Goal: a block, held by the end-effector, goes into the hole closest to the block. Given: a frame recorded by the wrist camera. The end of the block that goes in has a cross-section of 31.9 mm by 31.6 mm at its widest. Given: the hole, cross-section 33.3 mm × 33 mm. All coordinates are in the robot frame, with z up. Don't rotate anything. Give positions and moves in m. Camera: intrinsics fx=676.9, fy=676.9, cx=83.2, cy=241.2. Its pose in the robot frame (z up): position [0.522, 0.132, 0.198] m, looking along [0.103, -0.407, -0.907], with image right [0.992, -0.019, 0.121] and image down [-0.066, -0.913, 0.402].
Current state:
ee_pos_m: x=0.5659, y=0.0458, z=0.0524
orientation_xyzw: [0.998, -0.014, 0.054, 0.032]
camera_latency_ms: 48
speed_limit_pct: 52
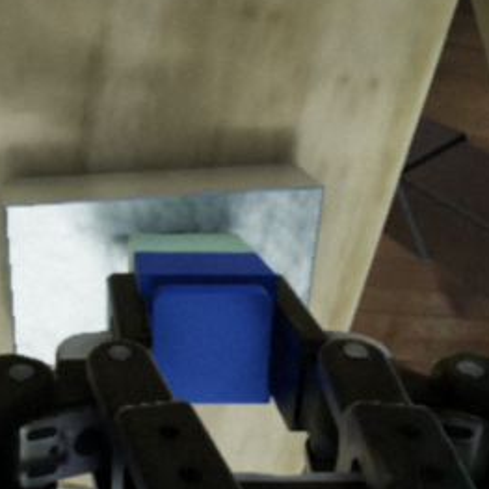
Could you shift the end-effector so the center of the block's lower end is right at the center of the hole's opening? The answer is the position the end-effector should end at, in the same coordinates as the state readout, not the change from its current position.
x=0.5614, y=0.0436, z=0.0449
